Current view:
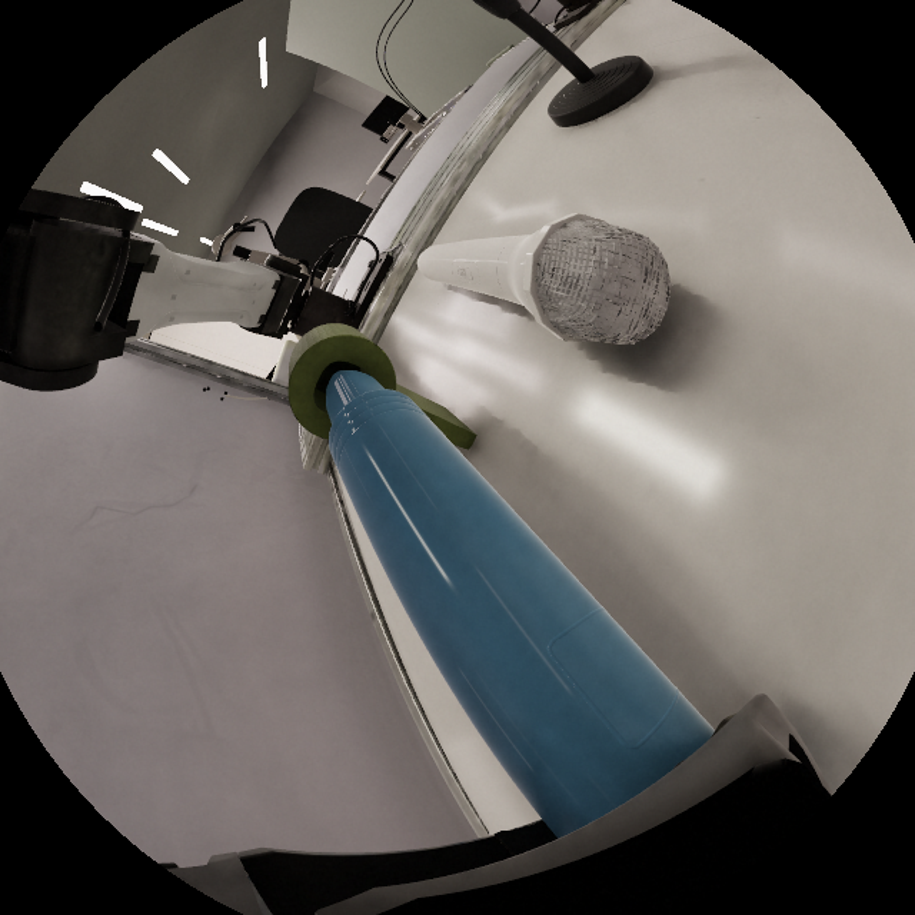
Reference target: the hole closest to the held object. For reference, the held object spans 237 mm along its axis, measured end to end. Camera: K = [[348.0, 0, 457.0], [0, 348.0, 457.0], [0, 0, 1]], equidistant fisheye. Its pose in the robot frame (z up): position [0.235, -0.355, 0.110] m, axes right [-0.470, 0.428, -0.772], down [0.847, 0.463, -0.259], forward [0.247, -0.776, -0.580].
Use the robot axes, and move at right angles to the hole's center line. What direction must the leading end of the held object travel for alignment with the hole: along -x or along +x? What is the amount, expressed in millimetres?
+x, 3 mm
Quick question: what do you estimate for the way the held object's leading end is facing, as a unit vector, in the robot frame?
[-0.09, -0.98, 0.17]
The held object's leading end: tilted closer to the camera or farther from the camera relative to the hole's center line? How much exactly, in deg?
Closer, 11°
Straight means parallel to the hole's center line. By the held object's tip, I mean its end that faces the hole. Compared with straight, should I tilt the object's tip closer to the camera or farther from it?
Farther from the camera.
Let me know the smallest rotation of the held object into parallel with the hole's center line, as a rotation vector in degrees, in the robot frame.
[10, 0, 5]
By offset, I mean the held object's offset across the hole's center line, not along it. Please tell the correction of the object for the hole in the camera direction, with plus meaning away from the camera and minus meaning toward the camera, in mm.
+2 mm
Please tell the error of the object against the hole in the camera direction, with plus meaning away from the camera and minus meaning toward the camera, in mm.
-2 mm
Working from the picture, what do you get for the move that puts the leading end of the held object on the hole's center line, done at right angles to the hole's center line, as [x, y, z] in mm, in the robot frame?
[2.6, 0.0, -0.2]
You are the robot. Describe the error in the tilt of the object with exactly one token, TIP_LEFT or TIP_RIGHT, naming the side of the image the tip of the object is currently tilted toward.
TIP_LEFT
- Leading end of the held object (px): [346, 387]
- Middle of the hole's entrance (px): [343, 390]
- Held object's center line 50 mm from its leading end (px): [390, 457]
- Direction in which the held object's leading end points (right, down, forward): [-0.50, -0.58, 0.64]
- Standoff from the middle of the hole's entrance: 3 mm
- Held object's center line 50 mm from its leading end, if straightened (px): [373, 437]
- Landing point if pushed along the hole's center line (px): [345, 384]
